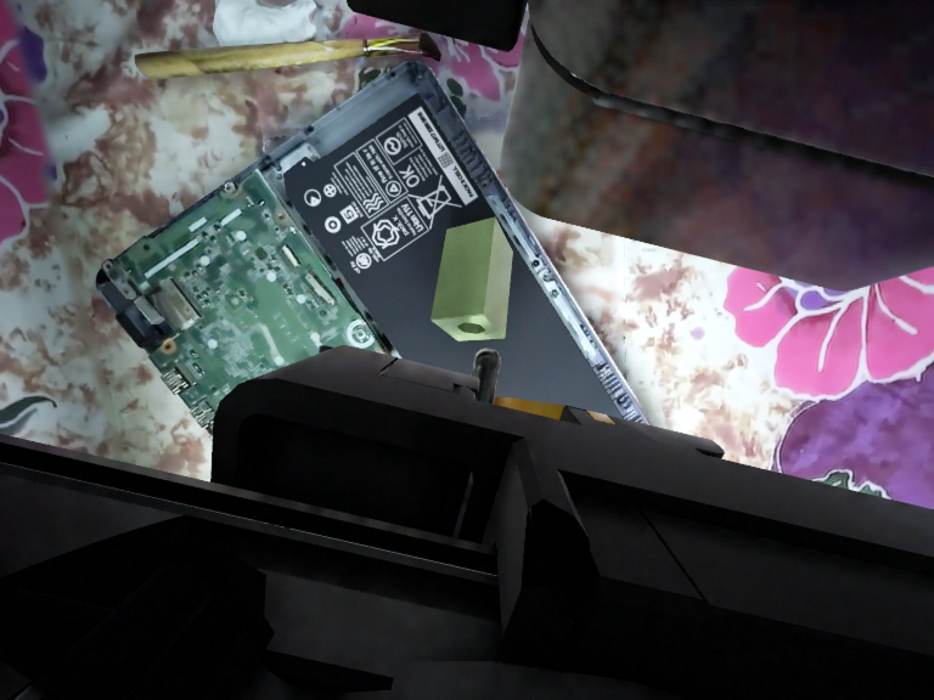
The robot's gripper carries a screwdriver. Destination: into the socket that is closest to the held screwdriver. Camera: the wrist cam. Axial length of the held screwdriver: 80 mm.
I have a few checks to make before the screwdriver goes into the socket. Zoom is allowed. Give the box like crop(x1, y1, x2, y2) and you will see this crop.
crop(420, 280, 550, 410)
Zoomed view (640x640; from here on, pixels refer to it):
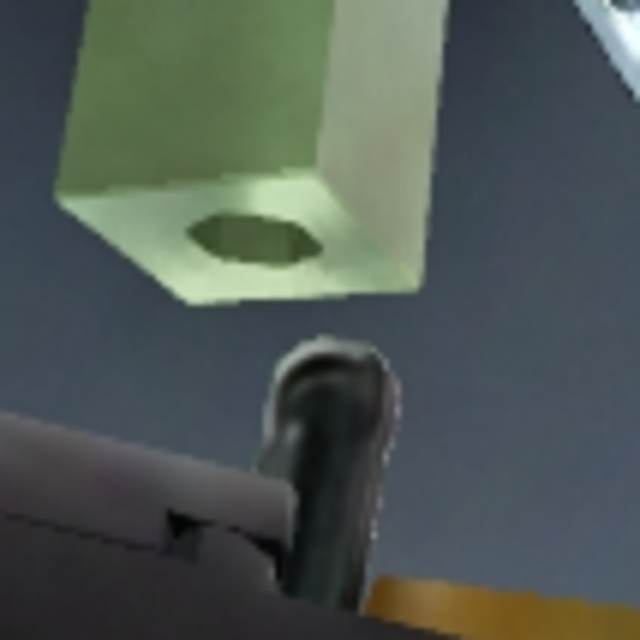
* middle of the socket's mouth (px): [254, 241]
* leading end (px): [343, 354]
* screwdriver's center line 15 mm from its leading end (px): [308, 531]
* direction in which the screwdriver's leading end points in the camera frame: [0.21, -0.89, 0.40]
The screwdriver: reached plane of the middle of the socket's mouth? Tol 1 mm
no
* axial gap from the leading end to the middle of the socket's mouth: 10 mm
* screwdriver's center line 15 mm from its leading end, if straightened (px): [323, 538]
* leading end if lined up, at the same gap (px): [240, 349]
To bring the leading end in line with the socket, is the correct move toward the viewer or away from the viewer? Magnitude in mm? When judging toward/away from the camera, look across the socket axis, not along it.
away, 2 mm
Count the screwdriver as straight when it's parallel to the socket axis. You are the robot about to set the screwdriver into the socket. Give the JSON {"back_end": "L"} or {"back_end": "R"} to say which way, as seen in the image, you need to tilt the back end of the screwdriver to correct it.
{"back_end": "R"}
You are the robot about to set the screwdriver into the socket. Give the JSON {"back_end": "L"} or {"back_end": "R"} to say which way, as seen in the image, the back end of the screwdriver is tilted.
{"back_end": "L"}
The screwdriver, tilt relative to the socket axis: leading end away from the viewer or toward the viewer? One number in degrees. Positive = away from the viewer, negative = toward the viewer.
5.6
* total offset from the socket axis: 9 mm
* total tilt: 7.4 deg
